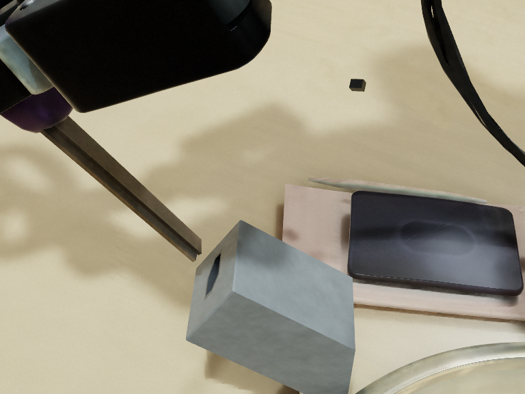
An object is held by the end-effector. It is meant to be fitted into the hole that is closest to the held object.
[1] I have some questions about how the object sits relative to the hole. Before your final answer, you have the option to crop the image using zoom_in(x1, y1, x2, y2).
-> zoom_in(80, 160, 250, 330)
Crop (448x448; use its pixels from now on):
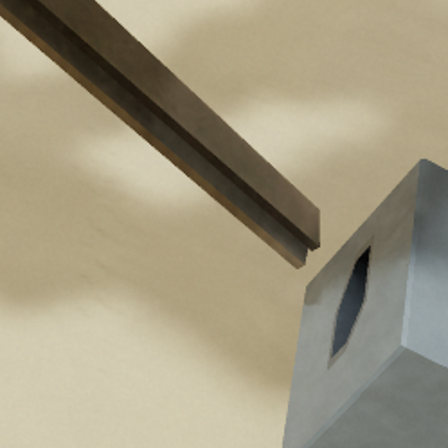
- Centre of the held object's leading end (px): [313, 243]
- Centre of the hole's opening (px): [351, 300]
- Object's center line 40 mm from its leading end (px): [92, 49]
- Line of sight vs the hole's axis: 71 deg
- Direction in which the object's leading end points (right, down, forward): [0.63, 0.62, 0.47]
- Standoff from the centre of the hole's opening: 6.4 mm
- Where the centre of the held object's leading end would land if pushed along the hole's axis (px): [355, 264]
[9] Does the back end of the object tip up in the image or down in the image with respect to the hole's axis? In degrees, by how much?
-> Up, 13 deg
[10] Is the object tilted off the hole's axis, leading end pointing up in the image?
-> No
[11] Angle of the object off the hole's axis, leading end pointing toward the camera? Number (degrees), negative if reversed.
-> -11
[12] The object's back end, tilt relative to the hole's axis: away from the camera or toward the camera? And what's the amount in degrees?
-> Toward, 11 deg
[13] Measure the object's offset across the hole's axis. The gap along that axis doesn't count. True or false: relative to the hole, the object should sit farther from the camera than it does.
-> False
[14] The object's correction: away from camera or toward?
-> Toward the camera.
